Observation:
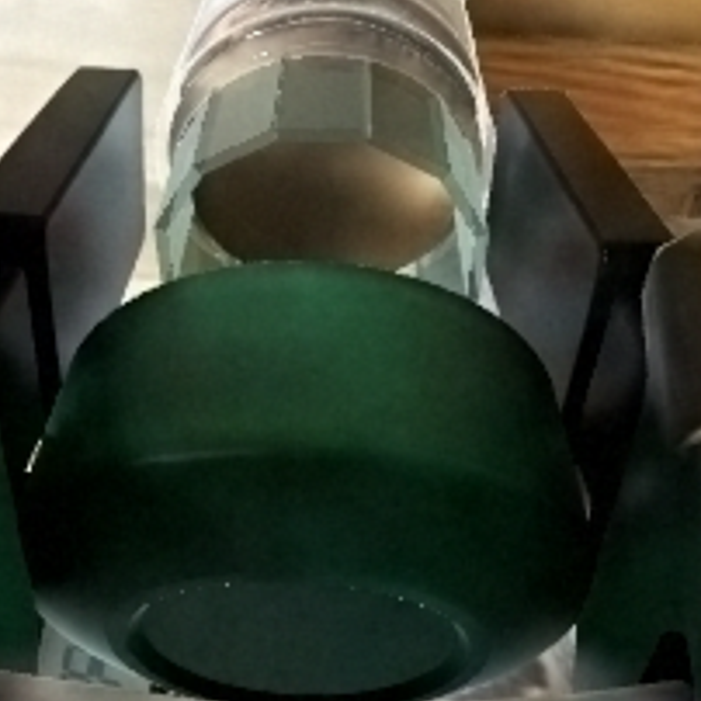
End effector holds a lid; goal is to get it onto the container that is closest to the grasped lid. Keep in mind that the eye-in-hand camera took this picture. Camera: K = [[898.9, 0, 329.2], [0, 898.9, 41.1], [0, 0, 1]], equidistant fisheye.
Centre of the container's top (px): (320, 266)
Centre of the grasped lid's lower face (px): (308, 439)
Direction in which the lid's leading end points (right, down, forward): [0.02, -0.46, 0.89]
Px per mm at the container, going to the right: 9.8
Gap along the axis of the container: 24 mm
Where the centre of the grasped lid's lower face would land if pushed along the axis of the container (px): (318, 247)
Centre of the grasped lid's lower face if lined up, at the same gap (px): (311, 458)
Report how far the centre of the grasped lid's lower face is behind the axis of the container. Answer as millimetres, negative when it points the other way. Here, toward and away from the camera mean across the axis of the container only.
-3
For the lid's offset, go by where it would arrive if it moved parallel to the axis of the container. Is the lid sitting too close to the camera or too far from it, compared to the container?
Too close
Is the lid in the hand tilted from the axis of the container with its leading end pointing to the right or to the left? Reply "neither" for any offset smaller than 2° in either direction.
neither
